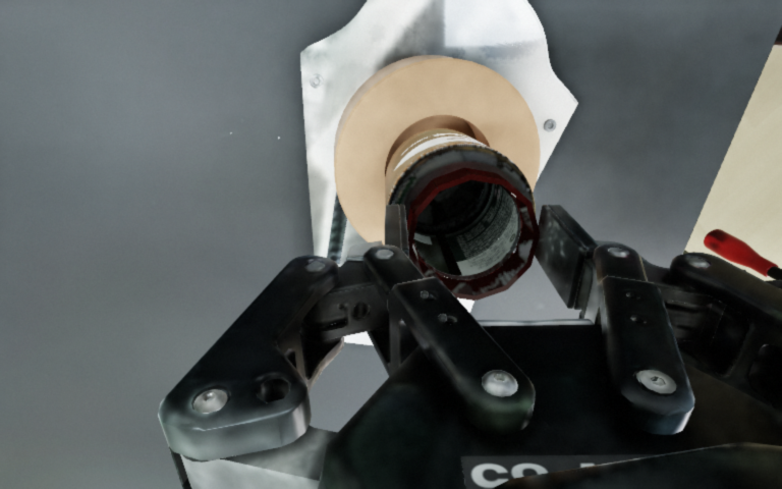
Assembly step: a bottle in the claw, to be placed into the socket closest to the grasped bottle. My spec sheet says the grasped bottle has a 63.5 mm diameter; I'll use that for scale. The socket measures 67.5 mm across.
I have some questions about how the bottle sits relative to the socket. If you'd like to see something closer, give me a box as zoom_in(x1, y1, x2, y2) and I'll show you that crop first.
zoom_in(260, 110, 530, 380)
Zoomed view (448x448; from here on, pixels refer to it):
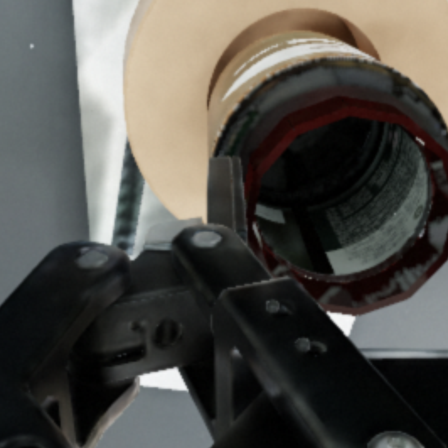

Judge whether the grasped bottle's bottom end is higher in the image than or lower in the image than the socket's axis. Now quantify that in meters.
lower, 0.005 m

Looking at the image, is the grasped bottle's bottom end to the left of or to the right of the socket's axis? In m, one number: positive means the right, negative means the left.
-0.003

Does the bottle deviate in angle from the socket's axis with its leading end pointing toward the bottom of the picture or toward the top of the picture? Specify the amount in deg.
down, 6°

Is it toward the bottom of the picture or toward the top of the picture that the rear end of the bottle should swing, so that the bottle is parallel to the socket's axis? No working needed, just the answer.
down

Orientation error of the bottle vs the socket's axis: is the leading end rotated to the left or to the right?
right

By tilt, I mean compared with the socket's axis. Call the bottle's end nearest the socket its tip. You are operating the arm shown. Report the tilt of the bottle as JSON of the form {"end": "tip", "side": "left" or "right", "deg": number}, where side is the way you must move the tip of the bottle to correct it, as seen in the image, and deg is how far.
{"end": "tip", "side": "left", "deg": 6}

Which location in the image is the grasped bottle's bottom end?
(294, 119)

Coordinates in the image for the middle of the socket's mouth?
(297, 101)

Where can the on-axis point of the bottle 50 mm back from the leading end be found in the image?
(313, 150)

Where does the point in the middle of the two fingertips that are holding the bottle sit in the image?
(346, 192)

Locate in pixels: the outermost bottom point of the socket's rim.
(293, 186)

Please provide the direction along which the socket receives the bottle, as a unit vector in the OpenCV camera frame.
[-0.12, -0.42, 0.90]

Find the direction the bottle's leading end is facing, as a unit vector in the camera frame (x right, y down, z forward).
[-0.02, -0.32, 0.95]

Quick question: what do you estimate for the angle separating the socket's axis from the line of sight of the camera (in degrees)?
21°

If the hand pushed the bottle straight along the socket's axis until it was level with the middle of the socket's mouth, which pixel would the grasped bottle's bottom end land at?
(290, 114)
